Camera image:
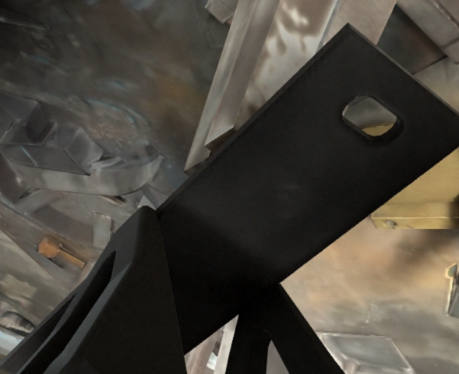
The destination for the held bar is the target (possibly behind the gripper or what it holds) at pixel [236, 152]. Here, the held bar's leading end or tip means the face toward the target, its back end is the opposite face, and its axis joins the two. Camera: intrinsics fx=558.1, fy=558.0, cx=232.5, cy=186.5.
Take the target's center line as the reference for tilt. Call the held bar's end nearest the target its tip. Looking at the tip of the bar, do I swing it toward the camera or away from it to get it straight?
Toward
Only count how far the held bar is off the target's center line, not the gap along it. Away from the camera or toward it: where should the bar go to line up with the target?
Toward it
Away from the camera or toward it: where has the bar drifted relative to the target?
Away from it
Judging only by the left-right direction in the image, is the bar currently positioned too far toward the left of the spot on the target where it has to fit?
No
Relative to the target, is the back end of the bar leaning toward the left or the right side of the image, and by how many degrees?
Toward the right side, 14 degrees
